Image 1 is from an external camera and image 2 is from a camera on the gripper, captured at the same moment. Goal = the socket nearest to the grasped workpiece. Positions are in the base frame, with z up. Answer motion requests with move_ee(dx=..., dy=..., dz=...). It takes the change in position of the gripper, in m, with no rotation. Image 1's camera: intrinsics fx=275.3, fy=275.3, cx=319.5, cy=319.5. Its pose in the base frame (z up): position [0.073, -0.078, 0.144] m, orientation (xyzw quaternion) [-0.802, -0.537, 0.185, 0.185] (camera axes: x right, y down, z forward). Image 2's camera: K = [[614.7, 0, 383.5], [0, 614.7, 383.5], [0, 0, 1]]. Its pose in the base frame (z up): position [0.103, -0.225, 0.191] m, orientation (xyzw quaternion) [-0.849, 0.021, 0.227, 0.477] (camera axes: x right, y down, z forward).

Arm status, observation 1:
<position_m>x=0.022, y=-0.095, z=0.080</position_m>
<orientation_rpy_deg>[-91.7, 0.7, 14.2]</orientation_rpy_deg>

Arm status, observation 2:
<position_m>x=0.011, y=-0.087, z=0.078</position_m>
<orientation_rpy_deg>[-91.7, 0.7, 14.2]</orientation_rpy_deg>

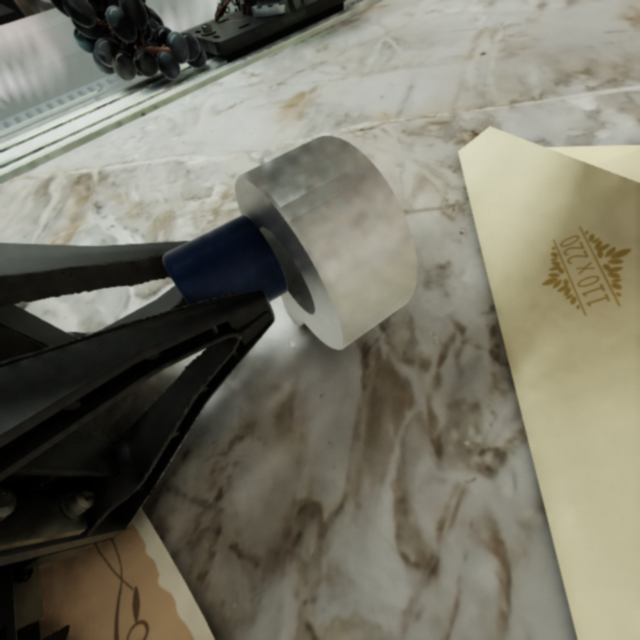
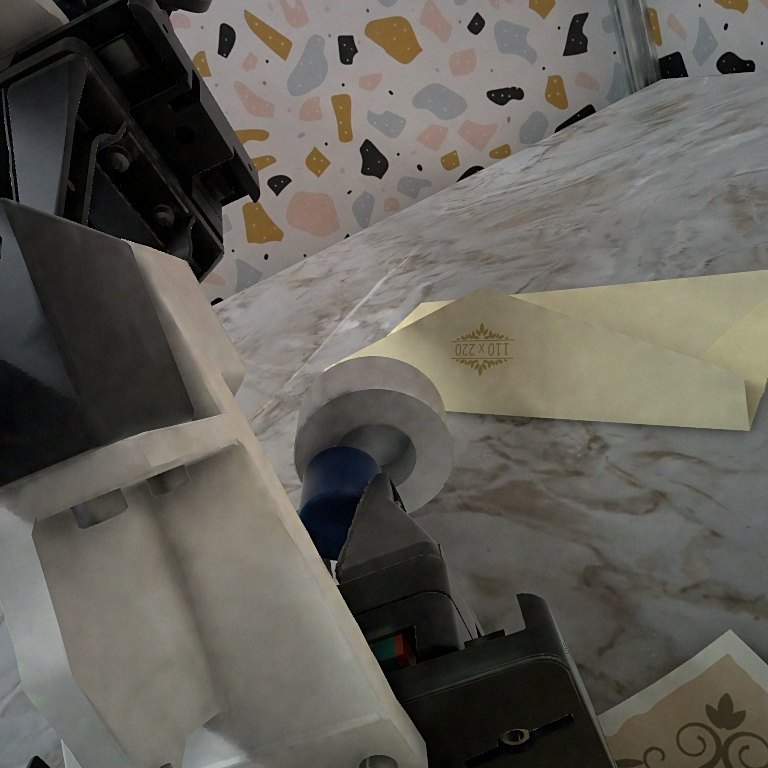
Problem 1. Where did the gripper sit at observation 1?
x=0.022, y=-0.095, z=0.080
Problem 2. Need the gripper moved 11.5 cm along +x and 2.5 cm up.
move_ee(dx=0.115, dy=0.000, dz=0.025)
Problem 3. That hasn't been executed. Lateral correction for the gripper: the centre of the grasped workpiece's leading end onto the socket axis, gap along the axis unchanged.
move_ee(dx=0.012, dy=0.003, dz=0.002)
